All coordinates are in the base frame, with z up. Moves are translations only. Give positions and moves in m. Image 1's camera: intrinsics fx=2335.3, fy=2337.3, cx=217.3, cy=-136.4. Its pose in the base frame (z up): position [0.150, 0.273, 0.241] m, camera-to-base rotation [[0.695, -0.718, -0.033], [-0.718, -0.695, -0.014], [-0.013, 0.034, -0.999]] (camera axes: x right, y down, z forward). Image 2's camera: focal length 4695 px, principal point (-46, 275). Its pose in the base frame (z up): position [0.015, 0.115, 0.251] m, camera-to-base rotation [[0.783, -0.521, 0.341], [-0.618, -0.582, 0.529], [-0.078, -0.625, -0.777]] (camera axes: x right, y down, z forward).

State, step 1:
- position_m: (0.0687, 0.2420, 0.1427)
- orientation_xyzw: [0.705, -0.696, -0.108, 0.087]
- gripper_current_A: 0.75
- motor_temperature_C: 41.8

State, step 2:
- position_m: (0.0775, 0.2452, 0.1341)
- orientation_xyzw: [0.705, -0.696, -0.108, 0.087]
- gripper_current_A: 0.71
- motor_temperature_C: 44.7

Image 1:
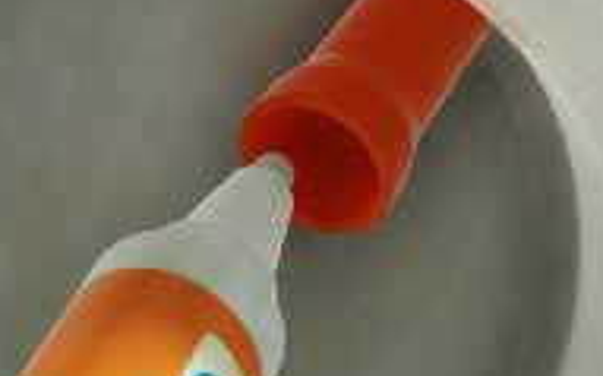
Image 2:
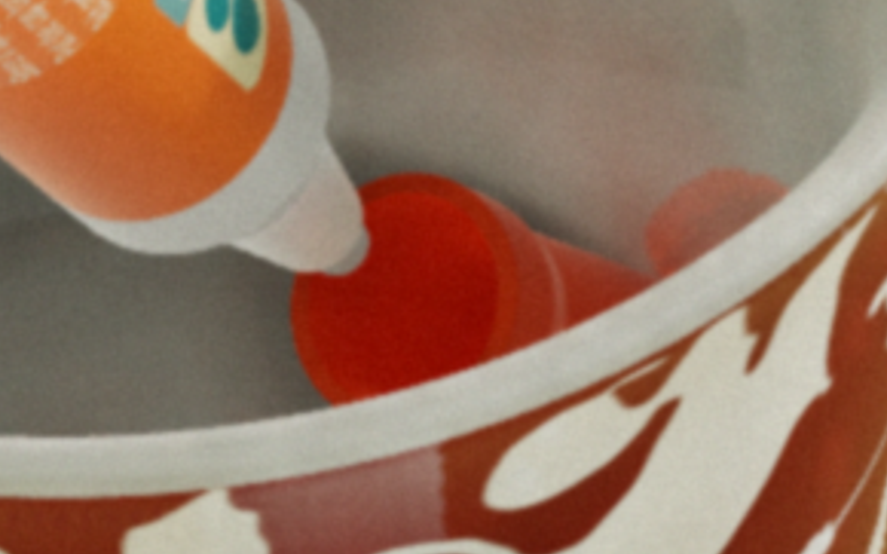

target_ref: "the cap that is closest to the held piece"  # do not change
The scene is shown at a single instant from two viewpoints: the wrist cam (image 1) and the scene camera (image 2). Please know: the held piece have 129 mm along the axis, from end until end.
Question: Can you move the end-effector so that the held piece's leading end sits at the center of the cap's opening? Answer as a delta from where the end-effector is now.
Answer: (0.0020, -0.0028, -0.0038)
